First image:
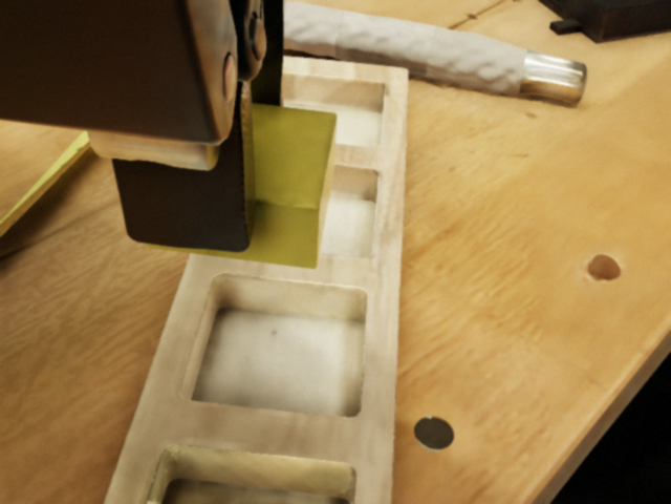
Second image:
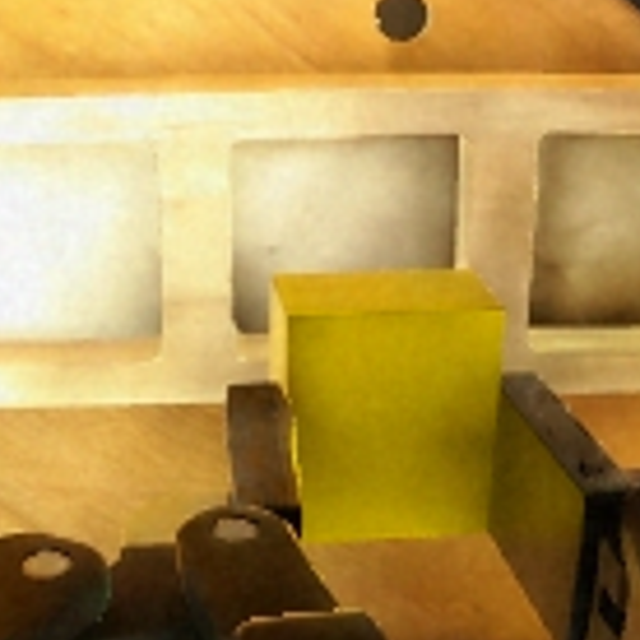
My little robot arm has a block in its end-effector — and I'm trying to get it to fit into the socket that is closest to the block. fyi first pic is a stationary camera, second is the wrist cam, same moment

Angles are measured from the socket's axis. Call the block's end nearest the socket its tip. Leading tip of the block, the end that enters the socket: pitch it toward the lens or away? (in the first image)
Toward the lens
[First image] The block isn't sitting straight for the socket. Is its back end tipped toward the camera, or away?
Toward
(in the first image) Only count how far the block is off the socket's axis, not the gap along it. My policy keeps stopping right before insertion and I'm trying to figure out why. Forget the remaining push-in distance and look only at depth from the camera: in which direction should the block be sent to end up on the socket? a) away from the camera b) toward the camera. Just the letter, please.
b
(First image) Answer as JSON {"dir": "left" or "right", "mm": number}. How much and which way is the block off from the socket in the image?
{"dir": "left", "mm": 7.9}
